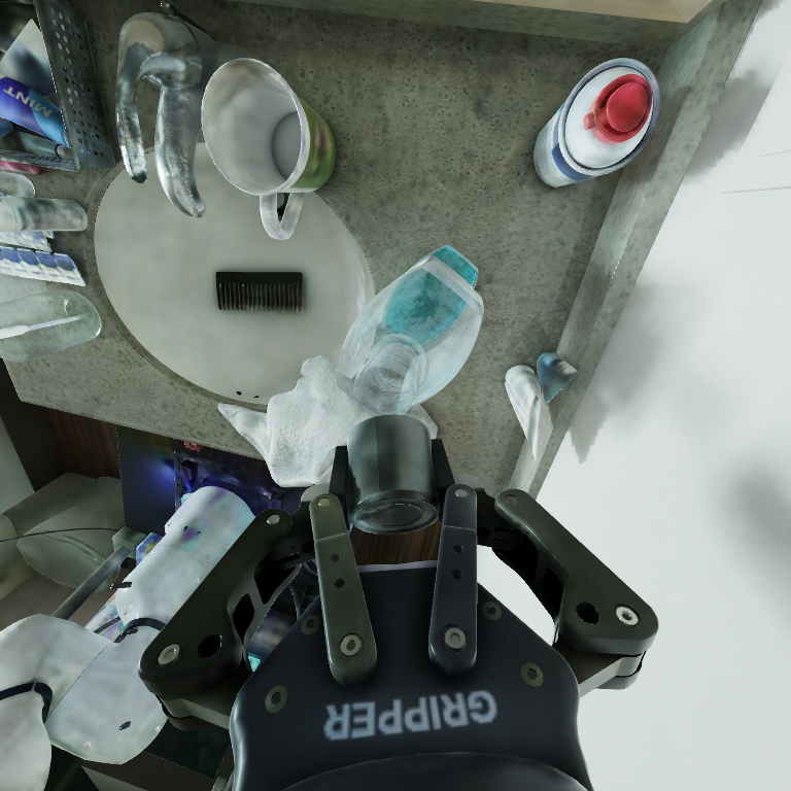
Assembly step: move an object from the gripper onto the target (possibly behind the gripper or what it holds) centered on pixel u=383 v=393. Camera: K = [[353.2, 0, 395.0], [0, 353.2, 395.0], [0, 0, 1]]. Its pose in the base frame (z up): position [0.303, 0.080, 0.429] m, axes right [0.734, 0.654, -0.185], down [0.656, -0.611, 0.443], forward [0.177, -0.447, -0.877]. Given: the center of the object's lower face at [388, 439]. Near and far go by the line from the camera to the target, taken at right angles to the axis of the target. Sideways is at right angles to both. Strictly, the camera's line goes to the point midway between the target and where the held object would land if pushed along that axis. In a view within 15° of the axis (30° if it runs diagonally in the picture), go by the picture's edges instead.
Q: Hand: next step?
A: Swing the object's rear end 21° left and 15° toward the camera, pivoting on its leading end. Shift the object 12.7 mm left and 10.8 mm toward the camera. Then push it straight on.
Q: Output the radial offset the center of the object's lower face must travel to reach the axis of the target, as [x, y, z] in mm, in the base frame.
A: [-15.7, 5.5, 0.0]
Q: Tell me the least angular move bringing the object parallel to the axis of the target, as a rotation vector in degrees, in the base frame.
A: [-6, -25, 0]
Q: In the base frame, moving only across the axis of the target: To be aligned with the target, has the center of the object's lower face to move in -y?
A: no
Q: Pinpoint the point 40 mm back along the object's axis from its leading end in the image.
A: [395, 513]
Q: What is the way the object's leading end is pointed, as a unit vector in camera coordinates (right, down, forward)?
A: [-0.08, -0.74, 0.67]
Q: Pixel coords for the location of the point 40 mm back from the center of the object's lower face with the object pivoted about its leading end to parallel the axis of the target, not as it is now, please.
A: [369, 492]
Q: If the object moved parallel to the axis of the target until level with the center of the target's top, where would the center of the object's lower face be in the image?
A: [397, 417]
